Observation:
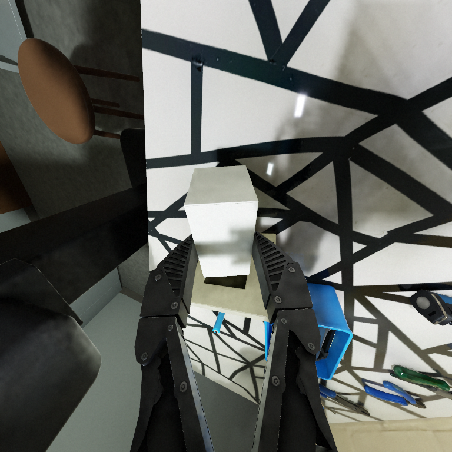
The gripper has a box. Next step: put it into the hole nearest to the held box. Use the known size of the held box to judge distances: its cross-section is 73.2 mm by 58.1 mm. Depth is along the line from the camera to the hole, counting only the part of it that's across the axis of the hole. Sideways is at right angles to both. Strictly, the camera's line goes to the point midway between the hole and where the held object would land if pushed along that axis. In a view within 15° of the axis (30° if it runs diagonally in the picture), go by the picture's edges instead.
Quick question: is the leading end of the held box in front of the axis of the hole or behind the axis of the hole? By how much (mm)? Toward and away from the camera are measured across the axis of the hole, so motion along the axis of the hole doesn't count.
3 mm behind
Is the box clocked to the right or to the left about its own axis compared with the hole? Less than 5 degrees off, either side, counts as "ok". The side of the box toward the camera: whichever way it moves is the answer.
Right
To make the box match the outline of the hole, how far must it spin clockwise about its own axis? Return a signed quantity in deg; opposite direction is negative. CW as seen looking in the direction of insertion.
16
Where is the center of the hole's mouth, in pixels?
(228, 261)
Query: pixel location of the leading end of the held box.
(225, 253)
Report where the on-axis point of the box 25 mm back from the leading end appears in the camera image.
(224, 241)
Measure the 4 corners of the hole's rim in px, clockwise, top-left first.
(216, 239), (251, 241), (245, 289), (203, 283)
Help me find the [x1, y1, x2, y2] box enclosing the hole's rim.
[203, 239, 251, 289]
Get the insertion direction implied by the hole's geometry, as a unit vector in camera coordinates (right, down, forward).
[0.24, 0.64, 0.73]
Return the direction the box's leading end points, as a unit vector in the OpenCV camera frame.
[0.04, 0.73, 0.68]
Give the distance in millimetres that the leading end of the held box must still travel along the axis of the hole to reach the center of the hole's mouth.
Can't tell exactly at this size: probably 7 to 31 mm. A closer look would help.
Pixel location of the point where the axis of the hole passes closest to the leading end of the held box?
(225, 254)
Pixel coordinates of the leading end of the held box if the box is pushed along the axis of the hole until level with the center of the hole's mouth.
(228, 259)
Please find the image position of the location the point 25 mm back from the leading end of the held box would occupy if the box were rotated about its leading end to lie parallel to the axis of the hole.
(220, 243)
